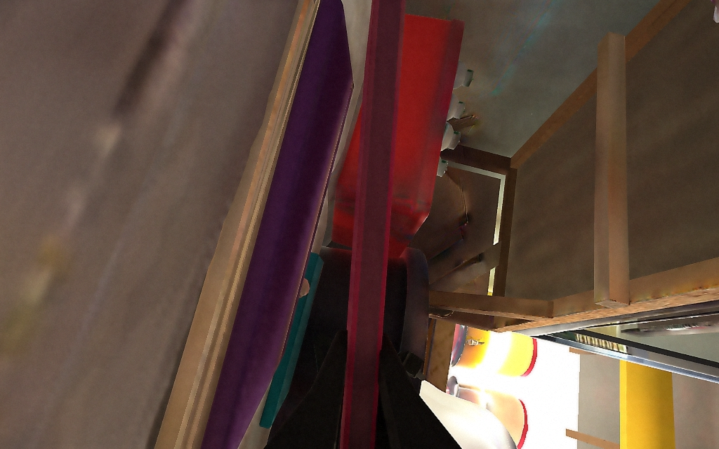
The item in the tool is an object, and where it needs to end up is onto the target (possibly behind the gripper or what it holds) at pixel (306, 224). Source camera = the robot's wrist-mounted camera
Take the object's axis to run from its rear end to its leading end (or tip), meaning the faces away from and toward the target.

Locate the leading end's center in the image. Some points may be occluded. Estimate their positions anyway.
[354, 236]
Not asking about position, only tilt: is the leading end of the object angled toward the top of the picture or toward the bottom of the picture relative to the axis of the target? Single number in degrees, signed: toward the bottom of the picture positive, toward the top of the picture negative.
10
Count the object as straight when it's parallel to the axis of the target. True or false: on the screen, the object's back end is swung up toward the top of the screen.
True
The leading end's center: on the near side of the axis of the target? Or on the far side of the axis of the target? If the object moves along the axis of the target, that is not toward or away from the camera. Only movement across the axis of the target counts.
near side
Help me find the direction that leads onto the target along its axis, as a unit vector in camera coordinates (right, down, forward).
[-0.97, -0.25, -0.01]
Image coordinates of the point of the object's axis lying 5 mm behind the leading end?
[364, 237]
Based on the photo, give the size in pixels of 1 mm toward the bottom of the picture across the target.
1.7
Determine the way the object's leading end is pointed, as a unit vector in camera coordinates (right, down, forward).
[-1.00, -0.07, -0.02]
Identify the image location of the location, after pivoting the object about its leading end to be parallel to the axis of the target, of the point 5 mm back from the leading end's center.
[364, 239]
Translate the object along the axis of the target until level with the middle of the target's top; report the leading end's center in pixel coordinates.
[299, 222]
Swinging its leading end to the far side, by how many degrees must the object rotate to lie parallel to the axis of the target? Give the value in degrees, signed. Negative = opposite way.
1
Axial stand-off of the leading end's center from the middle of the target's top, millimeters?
28.1 mm
